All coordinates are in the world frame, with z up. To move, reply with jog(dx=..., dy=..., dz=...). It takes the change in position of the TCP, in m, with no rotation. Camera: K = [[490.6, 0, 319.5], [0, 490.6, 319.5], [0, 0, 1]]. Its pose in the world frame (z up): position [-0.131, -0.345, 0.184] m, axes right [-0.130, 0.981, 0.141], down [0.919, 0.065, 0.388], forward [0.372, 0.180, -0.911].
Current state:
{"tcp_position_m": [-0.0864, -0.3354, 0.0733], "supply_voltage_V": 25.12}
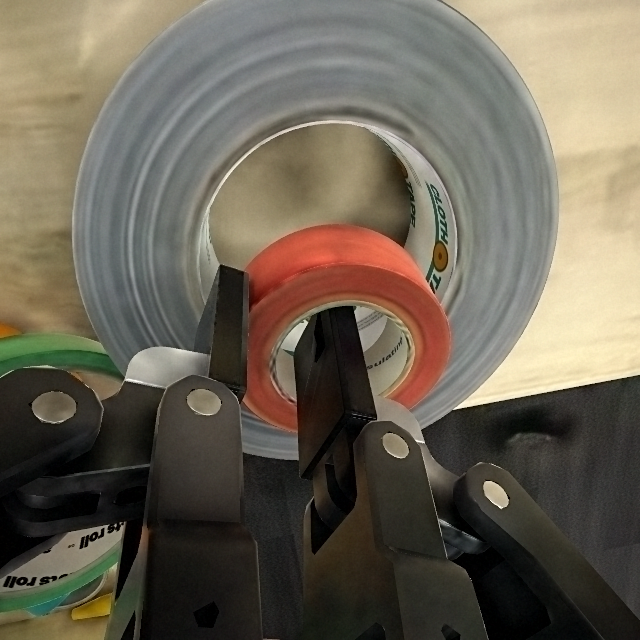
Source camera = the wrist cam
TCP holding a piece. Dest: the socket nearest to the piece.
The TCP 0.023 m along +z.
jog(dx=0.0000, dy=0.0000, dz=0.0230)

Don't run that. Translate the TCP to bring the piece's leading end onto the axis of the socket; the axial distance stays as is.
jog(dx=-0.0106, dy=0.0014, dz=0.0000)
